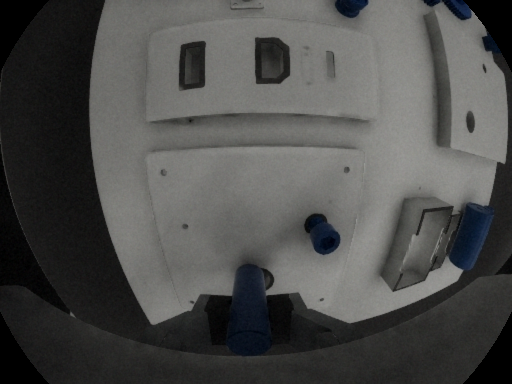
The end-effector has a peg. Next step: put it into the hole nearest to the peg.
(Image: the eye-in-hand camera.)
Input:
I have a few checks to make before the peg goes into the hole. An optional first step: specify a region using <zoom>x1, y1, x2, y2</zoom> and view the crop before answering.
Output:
<zoom>120, 190, 310, 380</zoom>
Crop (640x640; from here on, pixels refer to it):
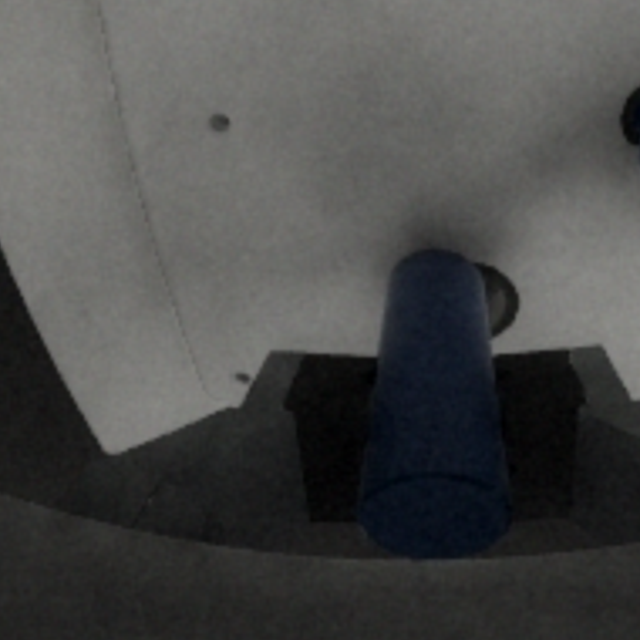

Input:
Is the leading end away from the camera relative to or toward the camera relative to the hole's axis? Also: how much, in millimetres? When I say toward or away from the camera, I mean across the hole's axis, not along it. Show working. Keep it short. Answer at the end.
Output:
Leading end at (435, 288), hole at (458, 306)
Gap along the axis ≈ 4.1 mm
Pushed straight in, it lands at (435, 273)
Its miss has a component of 33.7 px toward the camera
Scale that way ≈ 4.11 px/mm
Offset = 33.7 / 4.11 = 8.2 mm
Answer: toward, 8.2 mm

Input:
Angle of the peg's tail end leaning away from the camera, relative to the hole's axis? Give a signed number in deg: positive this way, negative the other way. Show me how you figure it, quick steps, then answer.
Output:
Leading end at (435, 288)
30 mm back along its center line: (435, 406)
If it were straight, that would be at (432, 433)
The difference has a component of 23.8 px toward the camera
At about 4.32 px/mm, that's 23.8 / 4.32 = 5.5 mm
Its tail end leans asin(5.5 / 30) = 11° that way, so its leading end points away from the camera
Answer: -11
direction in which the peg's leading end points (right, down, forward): [-0.03, -0.12, 0.99]
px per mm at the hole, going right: 5.6
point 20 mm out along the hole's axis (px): (460, 391)
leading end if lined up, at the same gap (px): (458, 322)
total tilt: 11°
